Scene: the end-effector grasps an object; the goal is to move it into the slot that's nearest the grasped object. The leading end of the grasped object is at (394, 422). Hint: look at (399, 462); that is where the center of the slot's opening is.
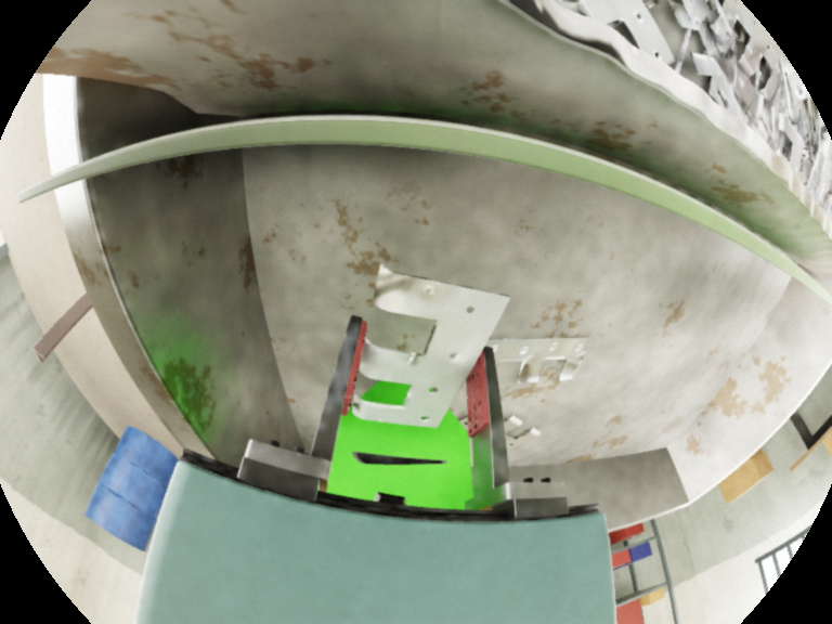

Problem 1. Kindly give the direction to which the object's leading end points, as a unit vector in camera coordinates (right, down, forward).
[-0.25, 0.76, 0.60]

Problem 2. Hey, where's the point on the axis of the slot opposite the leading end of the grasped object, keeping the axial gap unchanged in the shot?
(402, 443)

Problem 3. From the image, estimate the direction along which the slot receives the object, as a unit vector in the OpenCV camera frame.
[-0.12, 0.80, 0.58]

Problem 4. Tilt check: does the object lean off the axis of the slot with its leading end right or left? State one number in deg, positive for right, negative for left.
-8

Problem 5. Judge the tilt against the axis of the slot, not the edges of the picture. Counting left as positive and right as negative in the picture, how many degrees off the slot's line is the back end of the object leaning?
-8°

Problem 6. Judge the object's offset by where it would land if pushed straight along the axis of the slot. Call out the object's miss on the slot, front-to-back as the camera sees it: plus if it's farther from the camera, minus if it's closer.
+14 mm

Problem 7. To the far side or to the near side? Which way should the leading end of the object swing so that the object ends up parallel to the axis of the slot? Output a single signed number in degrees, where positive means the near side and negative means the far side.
2

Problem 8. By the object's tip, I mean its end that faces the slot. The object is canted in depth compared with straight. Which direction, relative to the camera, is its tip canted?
Away from the camera

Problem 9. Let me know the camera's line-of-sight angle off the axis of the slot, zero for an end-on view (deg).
26

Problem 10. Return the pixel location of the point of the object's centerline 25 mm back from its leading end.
(404, 398)

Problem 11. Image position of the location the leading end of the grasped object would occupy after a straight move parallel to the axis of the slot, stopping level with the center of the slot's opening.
(392, 442)

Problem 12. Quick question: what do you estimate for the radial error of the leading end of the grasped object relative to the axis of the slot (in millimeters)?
15
